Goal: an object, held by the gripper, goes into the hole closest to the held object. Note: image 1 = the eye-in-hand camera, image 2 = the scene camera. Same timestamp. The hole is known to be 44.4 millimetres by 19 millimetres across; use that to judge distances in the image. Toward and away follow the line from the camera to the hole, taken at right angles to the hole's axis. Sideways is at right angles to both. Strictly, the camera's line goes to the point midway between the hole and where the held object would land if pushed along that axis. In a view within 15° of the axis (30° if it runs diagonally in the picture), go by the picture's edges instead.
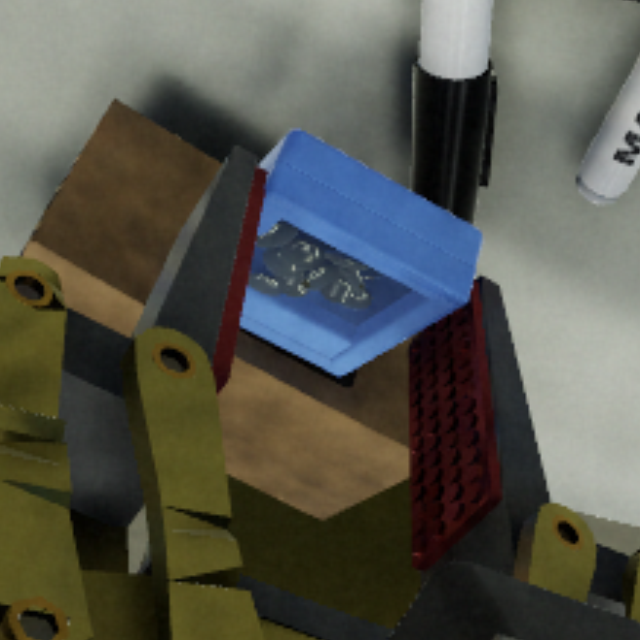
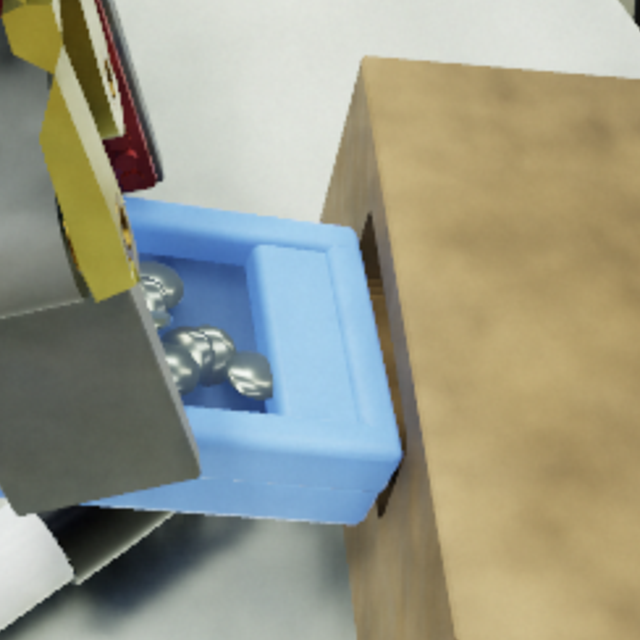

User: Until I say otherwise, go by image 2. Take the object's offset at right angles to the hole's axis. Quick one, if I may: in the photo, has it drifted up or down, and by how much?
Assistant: Down, 1.8 mm

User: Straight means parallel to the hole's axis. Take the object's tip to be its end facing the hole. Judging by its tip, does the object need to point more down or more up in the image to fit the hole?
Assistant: up

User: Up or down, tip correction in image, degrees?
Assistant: Up 4°

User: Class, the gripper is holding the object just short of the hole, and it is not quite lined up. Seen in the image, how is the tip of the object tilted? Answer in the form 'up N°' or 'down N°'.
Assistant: down 4°

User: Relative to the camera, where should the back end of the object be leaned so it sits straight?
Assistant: Away from the camera

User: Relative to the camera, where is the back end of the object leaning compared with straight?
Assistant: Toward the camera

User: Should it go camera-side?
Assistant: No.

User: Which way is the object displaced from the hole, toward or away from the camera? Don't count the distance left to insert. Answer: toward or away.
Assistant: toward

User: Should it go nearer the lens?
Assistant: No
